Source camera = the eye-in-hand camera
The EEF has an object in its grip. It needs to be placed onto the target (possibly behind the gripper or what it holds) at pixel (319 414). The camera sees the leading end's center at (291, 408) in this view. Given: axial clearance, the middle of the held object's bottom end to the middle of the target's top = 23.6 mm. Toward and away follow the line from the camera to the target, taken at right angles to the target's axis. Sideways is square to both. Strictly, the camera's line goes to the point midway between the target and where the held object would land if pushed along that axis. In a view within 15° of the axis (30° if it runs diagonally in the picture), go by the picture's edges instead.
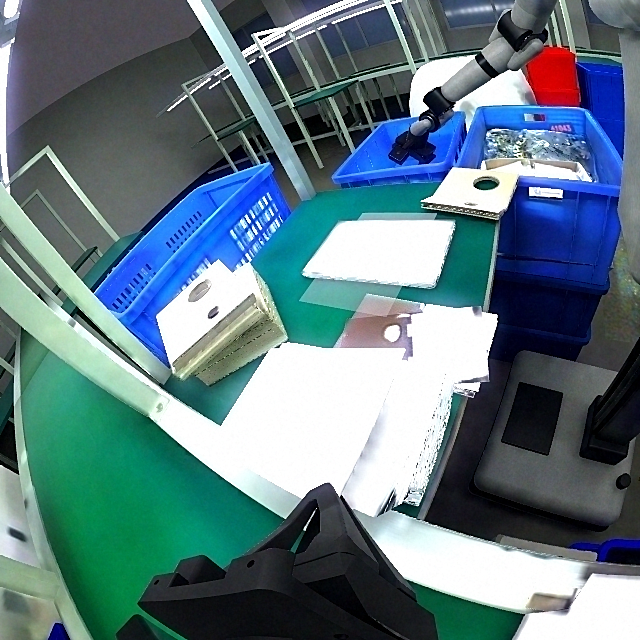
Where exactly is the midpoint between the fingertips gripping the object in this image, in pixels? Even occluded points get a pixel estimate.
(325, 493)
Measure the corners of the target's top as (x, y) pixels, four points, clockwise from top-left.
(283, 341), (436, 374), (377, 519), (223, 439)
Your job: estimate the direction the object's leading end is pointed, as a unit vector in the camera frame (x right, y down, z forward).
[0.58, 0.66, 0.48]
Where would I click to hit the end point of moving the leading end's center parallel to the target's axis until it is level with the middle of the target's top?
(305, 420)
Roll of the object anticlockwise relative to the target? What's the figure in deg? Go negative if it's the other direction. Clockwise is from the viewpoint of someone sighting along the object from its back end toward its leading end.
1
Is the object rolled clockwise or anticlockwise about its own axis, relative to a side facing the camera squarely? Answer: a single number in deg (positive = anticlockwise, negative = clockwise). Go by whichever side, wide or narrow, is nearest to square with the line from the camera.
16
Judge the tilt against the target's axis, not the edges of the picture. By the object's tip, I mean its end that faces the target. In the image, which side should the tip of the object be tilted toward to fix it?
Left
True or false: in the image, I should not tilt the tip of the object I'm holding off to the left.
False
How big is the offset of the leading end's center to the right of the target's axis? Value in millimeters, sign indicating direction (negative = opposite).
-12
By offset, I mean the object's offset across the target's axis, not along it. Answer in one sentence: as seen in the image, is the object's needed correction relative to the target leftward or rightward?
Its needed correction is rightward.
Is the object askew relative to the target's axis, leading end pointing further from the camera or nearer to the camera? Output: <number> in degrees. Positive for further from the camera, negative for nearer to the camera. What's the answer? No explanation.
-15
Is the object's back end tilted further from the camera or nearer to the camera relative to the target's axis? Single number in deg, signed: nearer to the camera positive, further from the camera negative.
-15
